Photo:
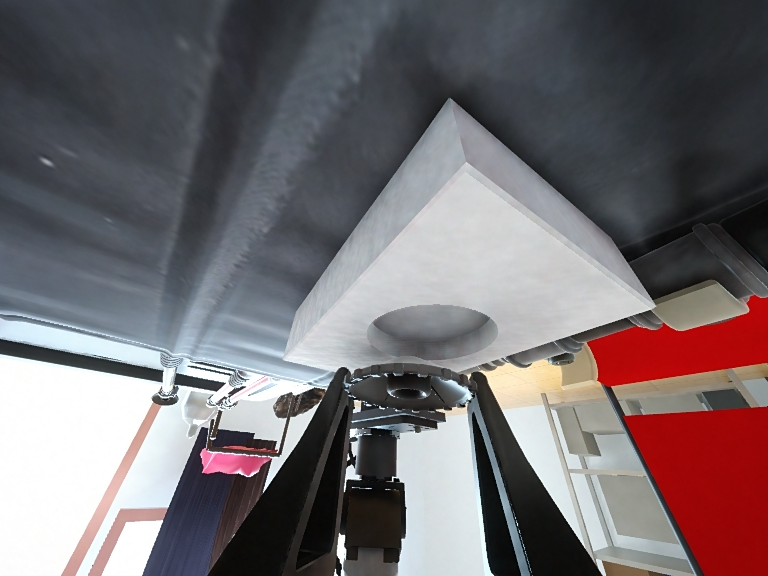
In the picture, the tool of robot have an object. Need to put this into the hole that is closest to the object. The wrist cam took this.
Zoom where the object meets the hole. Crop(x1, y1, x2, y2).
crop(300, 210, 570, 480)
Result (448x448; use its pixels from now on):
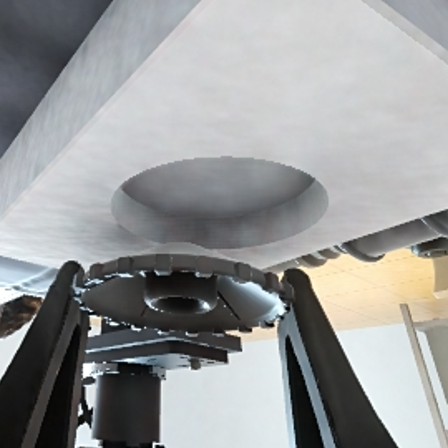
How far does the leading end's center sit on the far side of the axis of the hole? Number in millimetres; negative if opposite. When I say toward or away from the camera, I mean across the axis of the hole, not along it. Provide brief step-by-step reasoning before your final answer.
Leading end at (180, 250), hole at (215, 212)
Gap along the axis ≈ 1.2 mm
Pushed straight in, it lands at (180, 245)
Its miss has a component of 32.9 px further from the camera
Scale that way ≈ 1.59 px/mm
Offset = 32.9 / 1.59 = 20.7 mm
So: +20.7
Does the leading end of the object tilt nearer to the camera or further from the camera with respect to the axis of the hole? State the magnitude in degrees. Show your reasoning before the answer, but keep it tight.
If it were straight, the object would be seen about 70° from end-on
It's seen about 68° from end-on
Its tail end leans 70 - 68 = 2° nearer to the camera, so its leading end points further from the camera
So: 2 degrees further
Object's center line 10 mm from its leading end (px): (180, 288)
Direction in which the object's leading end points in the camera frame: [0.07, -0.79, 0.61]
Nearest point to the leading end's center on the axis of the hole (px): (215, 217)
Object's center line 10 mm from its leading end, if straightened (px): (181, 289)
